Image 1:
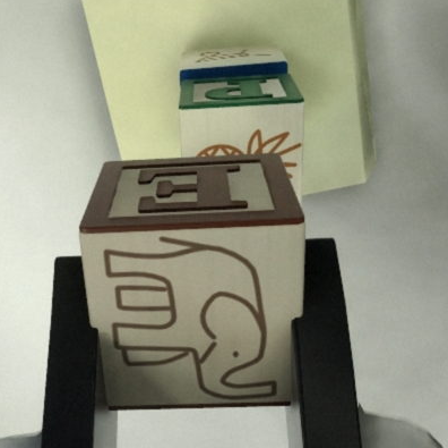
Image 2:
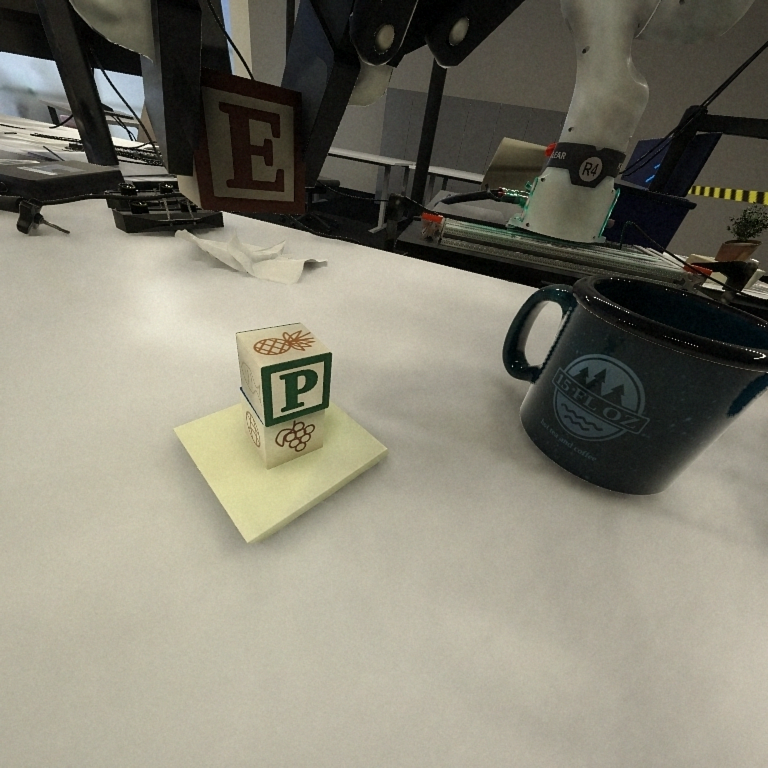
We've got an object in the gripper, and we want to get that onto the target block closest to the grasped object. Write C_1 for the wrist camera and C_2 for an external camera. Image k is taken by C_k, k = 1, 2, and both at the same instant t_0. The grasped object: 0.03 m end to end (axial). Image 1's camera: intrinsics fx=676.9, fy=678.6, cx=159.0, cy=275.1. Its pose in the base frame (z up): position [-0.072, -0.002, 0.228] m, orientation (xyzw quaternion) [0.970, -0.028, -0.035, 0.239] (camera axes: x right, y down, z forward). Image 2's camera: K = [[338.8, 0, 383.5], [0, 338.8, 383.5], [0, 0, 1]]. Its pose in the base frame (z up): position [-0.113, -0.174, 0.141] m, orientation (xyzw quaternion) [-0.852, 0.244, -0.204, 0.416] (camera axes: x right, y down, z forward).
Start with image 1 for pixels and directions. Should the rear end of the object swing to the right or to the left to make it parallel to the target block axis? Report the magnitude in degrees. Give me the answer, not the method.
1° left
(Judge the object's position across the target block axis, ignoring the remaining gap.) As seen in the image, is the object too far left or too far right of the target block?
Too far left
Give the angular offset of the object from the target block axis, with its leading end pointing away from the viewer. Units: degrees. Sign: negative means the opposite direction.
1
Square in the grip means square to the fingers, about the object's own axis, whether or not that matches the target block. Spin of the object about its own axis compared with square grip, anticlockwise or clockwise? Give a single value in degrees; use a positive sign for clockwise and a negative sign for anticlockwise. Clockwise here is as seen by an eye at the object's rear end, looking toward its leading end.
1
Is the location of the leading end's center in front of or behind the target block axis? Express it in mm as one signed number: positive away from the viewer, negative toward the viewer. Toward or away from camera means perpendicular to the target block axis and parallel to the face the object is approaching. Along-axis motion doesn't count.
-4.1
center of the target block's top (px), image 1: [242, 163]
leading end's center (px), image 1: [194, 237]
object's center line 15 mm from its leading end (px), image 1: [195, 275]
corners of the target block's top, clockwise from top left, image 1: [177, 105], [305, 98], [302, 217], [184, 222]
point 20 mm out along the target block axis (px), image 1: [247, 193]
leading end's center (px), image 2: [241, 203]
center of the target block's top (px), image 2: [283, 342]
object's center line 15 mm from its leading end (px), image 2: [236, 146]
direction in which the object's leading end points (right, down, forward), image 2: [-0.14, 0.82, 0.55]
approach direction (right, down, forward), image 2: [-0.14, 0.81, 0.57]
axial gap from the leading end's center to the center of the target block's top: 50.1 mm
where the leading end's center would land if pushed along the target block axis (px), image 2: [253, 342]
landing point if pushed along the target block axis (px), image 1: [196, 151]
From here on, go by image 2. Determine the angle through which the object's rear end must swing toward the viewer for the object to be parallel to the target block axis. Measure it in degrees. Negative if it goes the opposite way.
1
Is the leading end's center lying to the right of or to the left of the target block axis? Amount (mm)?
11.6 mm left
